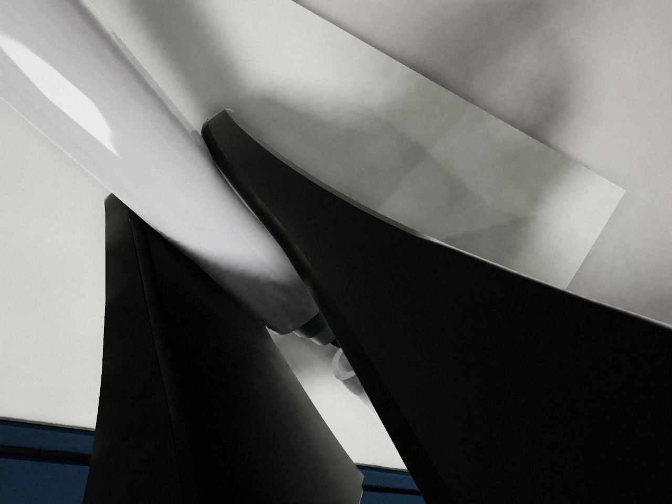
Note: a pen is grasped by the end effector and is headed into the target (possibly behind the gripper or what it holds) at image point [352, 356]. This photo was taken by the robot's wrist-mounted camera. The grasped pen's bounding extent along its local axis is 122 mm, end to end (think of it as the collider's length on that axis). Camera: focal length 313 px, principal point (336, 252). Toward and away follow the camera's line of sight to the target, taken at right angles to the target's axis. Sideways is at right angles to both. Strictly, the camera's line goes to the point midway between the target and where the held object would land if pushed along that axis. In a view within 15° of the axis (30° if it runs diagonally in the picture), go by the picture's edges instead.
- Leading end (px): (340, 347)
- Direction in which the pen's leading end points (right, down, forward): [0.48, 0.66, 0.57]
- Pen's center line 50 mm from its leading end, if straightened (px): (215, 198)
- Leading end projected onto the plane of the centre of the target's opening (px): (366, 378)
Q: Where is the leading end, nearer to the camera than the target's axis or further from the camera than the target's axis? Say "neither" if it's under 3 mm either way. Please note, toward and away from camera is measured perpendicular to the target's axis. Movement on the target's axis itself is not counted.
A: Nearer
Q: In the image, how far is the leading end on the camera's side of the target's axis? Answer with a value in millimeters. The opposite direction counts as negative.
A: 12.0
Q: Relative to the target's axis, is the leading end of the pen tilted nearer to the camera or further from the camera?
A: Further
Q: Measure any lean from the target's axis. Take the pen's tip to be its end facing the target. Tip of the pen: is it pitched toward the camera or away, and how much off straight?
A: Away, 15°
